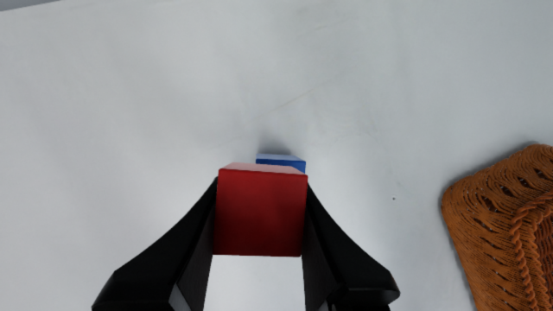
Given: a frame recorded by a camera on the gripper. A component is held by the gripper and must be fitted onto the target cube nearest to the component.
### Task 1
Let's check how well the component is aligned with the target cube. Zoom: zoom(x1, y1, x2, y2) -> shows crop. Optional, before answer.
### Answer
zoom(160, 90, 320, 250)
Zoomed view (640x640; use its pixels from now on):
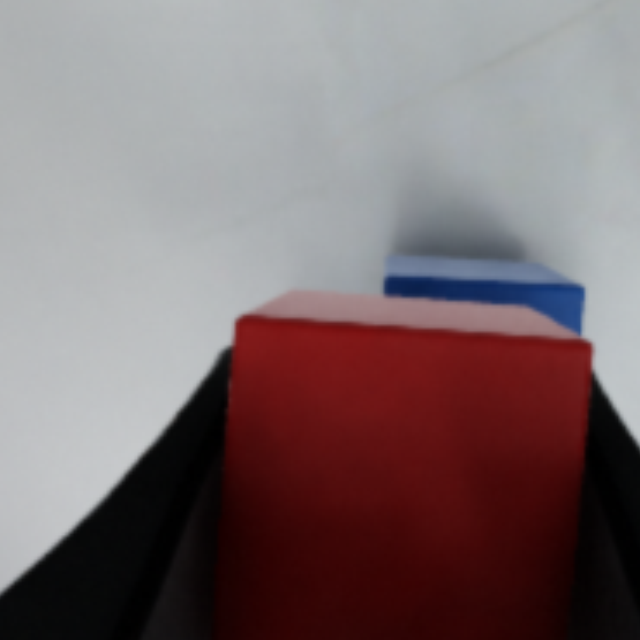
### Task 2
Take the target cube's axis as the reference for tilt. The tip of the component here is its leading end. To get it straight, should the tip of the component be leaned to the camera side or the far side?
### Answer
Lean it 4.3° to the camera side.
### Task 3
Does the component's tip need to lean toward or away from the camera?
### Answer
It needs to lean toward the camera.
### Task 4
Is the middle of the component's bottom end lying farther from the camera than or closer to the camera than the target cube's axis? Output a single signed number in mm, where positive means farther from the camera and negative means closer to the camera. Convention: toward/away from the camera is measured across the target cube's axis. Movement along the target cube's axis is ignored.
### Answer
-6.8
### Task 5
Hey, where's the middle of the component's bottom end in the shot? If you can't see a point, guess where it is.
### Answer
(403, 412)
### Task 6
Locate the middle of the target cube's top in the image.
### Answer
(480, 380)
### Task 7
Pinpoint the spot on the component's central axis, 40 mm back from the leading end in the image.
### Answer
(404, 479)
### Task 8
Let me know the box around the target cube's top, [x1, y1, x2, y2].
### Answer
[373, 275, 587, 479]
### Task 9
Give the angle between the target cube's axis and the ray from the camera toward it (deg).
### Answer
17.2°
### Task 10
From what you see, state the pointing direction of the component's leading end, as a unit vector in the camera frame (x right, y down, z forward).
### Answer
[-0.09, -0.04, 0.99]
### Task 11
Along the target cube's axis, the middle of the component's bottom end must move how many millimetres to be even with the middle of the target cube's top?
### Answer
Hard to tell at this size: roughly 19 to 38 mm. A closer look would settle it.
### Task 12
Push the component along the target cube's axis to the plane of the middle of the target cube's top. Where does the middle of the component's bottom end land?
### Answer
(400, 373)
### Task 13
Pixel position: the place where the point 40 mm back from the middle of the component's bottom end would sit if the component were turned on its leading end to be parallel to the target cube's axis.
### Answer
(408, 499)
